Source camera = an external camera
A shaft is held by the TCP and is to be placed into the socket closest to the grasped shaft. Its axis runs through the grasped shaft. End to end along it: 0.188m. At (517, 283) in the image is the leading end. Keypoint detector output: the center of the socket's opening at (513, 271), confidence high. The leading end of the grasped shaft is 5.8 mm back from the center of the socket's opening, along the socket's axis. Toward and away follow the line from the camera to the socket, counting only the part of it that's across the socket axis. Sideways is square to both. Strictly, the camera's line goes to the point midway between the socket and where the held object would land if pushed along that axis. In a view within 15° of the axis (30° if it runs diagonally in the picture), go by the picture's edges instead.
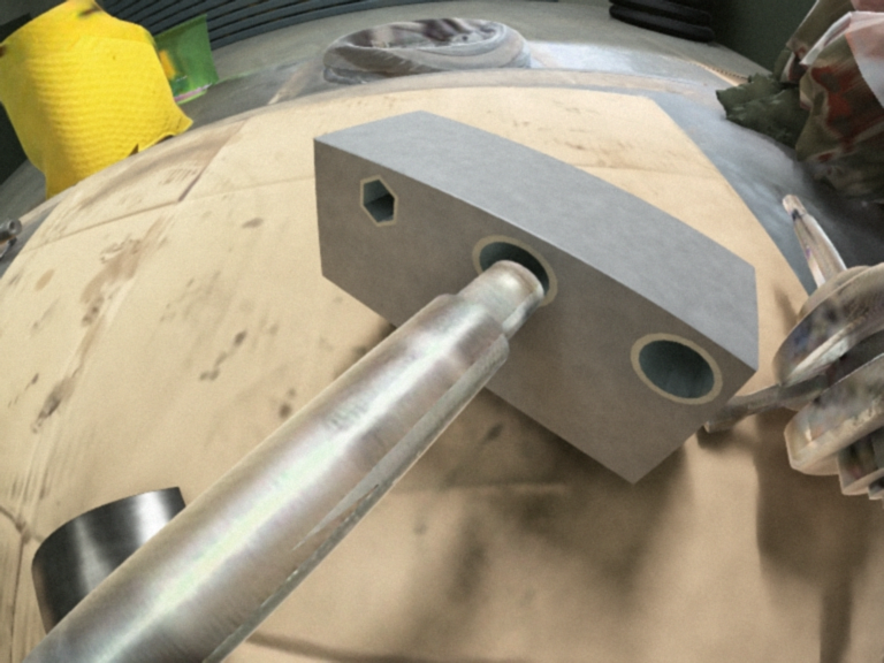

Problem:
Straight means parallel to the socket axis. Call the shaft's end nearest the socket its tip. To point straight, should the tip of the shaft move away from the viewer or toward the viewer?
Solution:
away
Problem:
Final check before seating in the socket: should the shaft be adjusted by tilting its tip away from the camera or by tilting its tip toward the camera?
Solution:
It should be adjusted by tilting its tip 2° away from the camera.
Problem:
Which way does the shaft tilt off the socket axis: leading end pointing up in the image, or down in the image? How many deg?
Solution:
0 degrees
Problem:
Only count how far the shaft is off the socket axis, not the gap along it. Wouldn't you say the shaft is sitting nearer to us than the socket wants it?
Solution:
Yes
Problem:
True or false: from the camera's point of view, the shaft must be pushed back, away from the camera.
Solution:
True
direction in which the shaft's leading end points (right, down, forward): [0.61, -0.55, 0.57]
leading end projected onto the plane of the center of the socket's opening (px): (530, 270)
